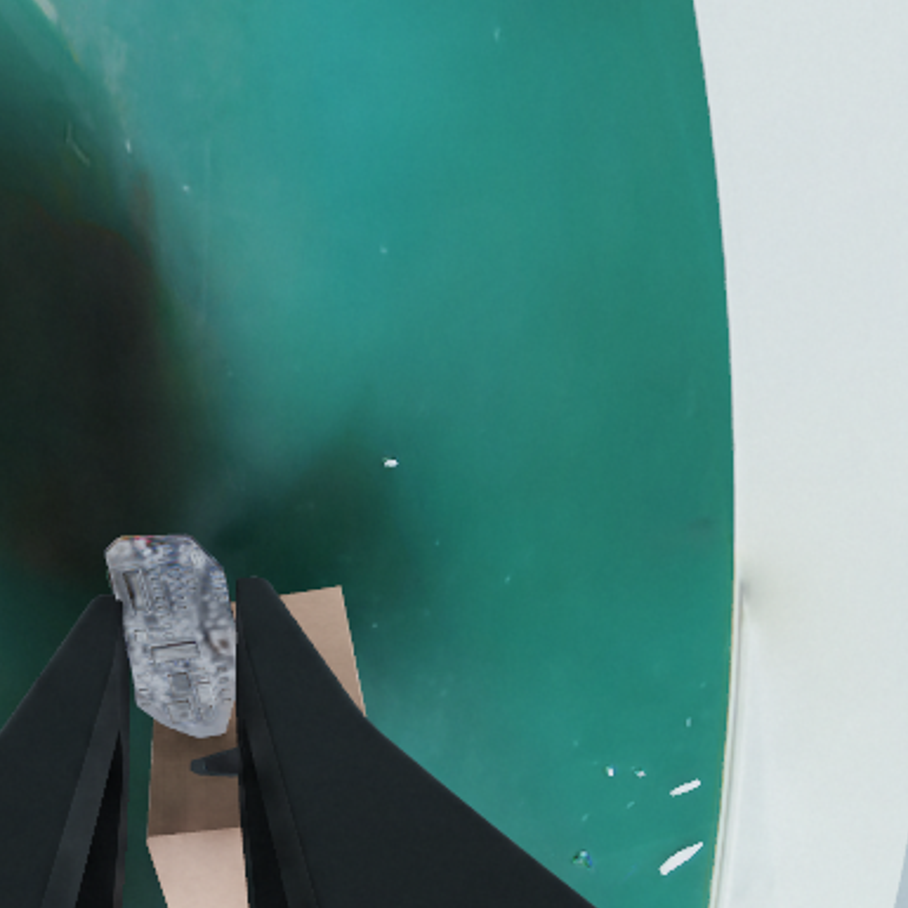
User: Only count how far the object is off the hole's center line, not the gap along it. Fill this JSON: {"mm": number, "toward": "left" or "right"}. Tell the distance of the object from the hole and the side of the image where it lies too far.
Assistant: {"mm": 6.1, "toward": "left"}
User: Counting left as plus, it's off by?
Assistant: 6.1 mm
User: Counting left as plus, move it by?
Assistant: -6.1 mm
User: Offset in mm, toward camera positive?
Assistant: -1.3 mm
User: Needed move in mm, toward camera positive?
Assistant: 1.3 mm
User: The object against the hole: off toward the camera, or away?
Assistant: away
